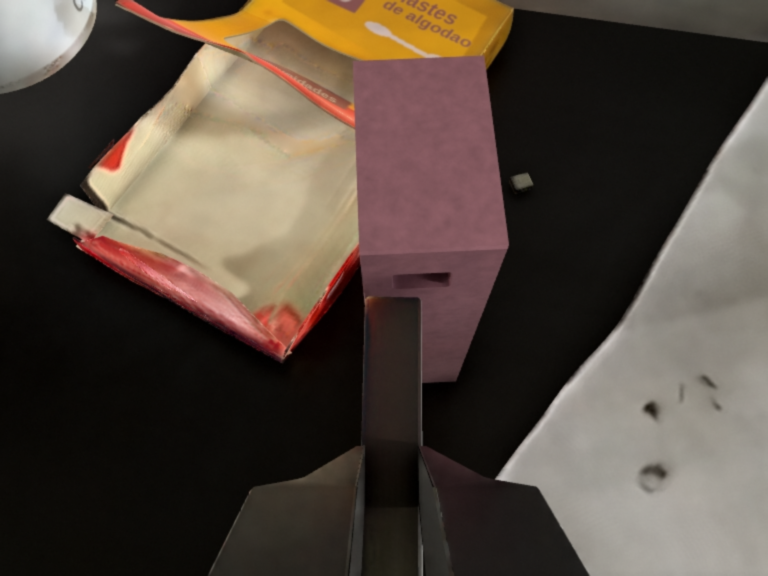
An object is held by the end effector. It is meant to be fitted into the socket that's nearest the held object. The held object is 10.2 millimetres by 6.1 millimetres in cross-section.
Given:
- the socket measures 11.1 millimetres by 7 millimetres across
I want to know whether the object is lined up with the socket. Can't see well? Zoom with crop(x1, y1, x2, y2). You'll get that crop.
crop(230, 190, 520, 480)
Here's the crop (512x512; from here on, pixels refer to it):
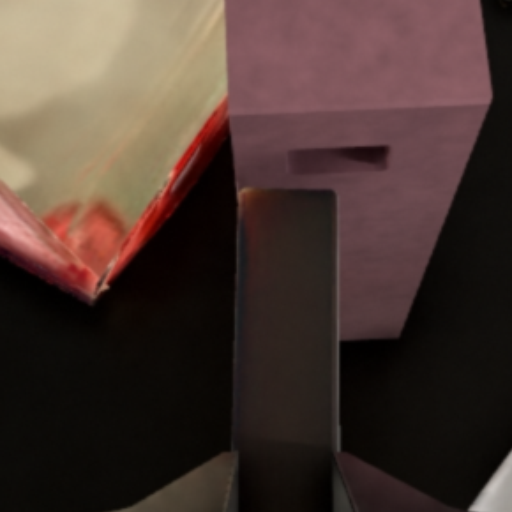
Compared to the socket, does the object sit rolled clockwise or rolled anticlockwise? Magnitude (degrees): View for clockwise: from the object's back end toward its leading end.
Clockwise, 1°
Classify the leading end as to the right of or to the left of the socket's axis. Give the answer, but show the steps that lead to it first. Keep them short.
Leading end at [287, 195], socket at [339, 160]
Gap along the axis ≈ 3.7 mm
Pushed straight in, it lands at [286, 162]
Its miss has a component of 53.0 px to the left
Scale that way ≈ 9.51 px/mm
Offset = 53.0 / 9.51 = 5.6 mm
So: Left
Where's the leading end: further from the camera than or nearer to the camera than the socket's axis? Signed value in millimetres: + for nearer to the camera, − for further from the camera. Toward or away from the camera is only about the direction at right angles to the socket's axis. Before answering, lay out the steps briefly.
Leading end at [287, 195], socket at [339, 160]
Gap along the axis ≈ 3.7 mm
Pushed straight in, it lands at [286, 162]
Its miss has a component of 1.6 px nearer to the camera
Scale that way ≈ 3.64 px/mm
Offset = 1.6 / 3.64 = 0.4 mm
So: +0.4
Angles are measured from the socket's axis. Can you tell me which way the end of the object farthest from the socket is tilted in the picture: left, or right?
Left
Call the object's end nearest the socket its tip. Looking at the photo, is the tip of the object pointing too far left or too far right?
It's pointing too far right.
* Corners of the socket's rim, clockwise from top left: [286, 149], [394, 144], [388, 170], [286, 175]
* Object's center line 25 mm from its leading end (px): [285, 441]
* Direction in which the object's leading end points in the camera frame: [0.02, -0.94, 0.33]
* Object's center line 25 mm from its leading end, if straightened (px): [301, 439]
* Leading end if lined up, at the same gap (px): [341, 193]
